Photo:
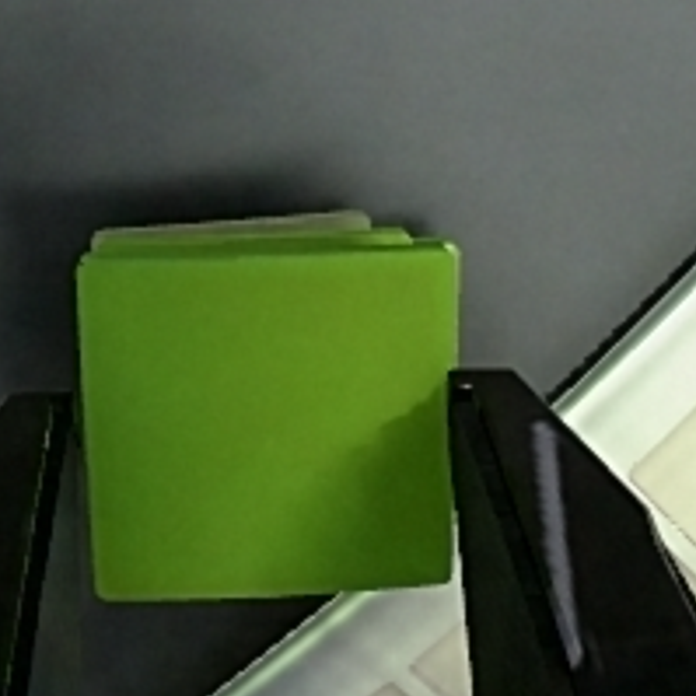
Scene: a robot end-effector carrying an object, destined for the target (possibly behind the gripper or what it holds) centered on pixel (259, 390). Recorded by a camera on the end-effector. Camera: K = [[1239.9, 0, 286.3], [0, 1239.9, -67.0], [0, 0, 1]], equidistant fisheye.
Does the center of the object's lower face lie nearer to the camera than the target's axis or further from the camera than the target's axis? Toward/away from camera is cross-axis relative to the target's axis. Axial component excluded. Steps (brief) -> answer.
Leading end at (268, 421), target at (259, 390)
Gap along the axis ≈ 14.2 mm
Pushed straight on, it lands at (259, 368)
Its miss has a component of 21.8 px nearer to the camera
Scale that way ≈ 11.03 px/mm
Offset = 21.8 / 11.03 = 2.0 mm
=> Nearer

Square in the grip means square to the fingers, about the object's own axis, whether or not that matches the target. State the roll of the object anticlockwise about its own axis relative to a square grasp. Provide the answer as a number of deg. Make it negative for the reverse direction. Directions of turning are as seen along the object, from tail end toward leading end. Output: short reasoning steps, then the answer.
Across its leading end, its midline runs from (88, 424) to (446, 411)
Square in the fingers, that would run from (88, 421) to (446, 414)
So it's rolled about 1° anticlockwise
=> +1

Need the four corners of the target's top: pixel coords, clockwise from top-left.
(93, 242), (413, 230), (416, 522), (111, 536)

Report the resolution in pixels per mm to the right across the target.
11.7

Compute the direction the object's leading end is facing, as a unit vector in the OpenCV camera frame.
[-0.07, 0.06, 1.00]
